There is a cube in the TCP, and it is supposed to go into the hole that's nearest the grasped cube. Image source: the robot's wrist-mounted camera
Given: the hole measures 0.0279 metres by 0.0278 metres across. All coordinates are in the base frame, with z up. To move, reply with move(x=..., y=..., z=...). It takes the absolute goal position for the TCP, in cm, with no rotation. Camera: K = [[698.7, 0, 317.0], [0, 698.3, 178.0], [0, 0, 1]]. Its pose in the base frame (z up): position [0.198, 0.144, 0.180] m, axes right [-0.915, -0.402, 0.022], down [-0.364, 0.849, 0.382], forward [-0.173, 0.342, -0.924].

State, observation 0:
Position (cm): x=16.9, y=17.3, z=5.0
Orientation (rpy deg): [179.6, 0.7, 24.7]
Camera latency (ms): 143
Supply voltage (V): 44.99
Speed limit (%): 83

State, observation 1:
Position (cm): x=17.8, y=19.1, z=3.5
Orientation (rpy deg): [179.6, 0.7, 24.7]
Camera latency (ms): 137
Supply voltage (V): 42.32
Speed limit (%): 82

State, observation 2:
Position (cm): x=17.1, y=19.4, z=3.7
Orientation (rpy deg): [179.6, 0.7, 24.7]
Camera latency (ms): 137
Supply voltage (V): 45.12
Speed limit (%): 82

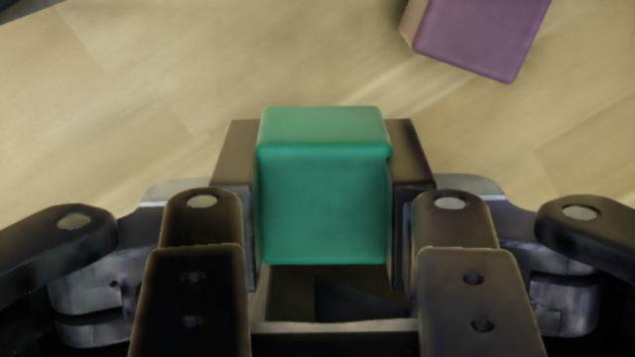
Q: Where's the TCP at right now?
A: x=17.1, y=19.4, z=3.7
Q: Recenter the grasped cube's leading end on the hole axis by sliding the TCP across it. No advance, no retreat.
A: move(x=15.1, y=19.4, z=3.2)
